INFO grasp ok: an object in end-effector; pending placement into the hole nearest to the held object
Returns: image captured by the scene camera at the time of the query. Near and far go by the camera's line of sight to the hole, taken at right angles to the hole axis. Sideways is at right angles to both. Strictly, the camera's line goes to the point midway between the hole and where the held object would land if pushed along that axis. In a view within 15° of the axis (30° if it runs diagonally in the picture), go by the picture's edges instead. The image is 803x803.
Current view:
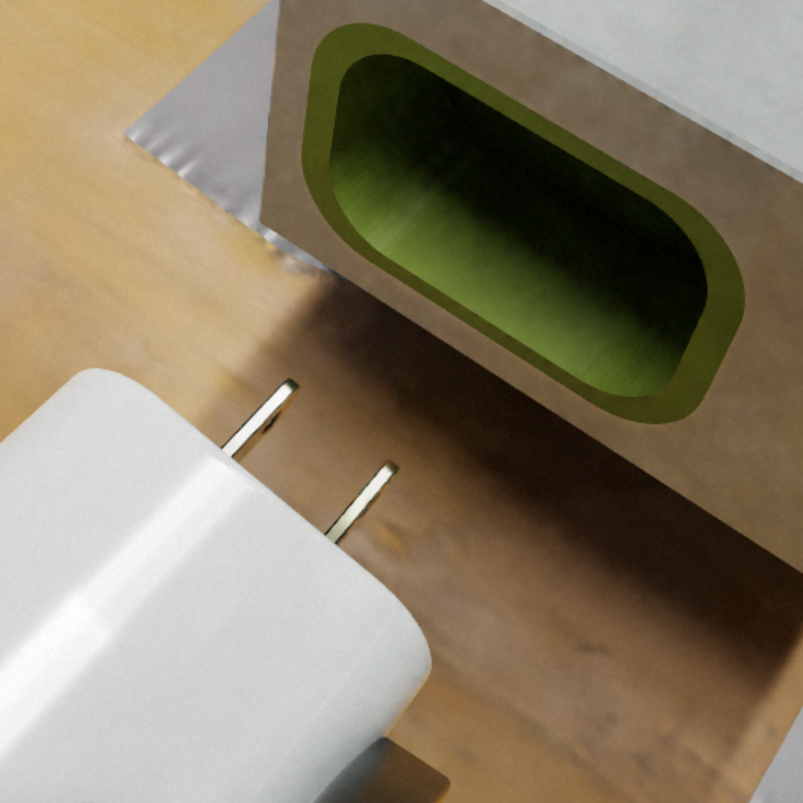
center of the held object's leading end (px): (341, 429)
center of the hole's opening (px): (505, 230)
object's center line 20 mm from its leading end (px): (211, 575)
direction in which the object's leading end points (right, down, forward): [0.52, -0.55, 0.65]
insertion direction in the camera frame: [0.53, -0.56, 0.64]
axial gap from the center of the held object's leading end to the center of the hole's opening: 28.5 mm
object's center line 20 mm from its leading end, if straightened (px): (210, 576)
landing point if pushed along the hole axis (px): (494, 258)

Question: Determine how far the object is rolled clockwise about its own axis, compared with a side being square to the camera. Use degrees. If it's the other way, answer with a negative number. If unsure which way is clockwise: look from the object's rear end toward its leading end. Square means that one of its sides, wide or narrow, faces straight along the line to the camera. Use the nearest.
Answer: -5

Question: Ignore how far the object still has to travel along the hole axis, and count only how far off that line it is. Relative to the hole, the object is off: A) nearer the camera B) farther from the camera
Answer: B

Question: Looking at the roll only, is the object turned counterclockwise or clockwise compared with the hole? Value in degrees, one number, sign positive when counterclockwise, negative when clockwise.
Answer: -11

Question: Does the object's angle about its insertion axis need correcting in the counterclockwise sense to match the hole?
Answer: Yes.

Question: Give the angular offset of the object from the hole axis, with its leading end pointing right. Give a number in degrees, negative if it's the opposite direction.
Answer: 0

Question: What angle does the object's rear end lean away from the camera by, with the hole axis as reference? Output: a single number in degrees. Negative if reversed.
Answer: 0

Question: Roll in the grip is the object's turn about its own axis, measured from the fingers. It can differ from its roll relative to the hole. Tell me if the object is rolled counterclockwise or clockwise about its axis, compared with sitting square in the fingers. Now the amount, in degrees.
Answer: clockwise, 10°
